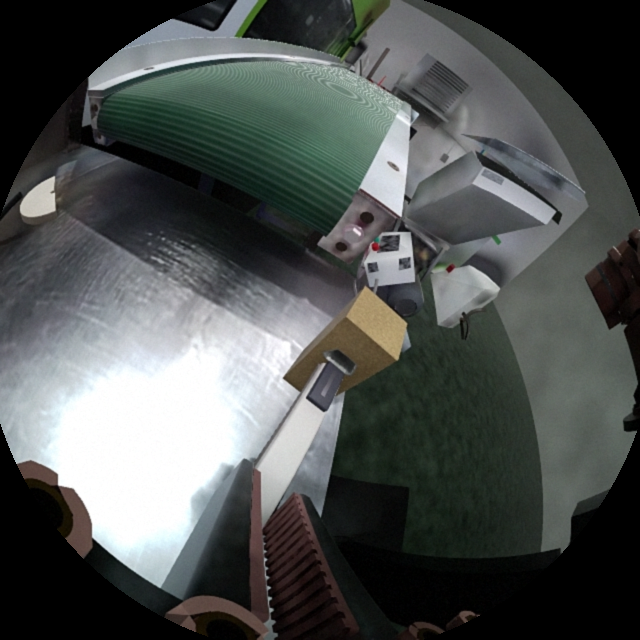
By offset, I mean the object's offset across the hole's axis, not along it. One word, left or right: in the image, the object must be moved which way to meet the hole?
right
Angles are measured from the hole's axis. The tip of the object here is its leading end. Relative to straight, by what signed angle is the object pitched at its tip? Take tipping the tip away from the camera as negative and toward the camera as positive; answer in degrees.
-7°
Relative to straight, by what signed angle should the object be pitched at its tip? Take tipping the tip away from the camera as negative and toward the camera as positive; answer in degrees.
+7°
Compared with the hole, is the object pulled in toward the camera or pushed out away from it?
Pushed out
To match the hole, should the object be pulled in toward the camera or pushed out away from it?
Pulled in
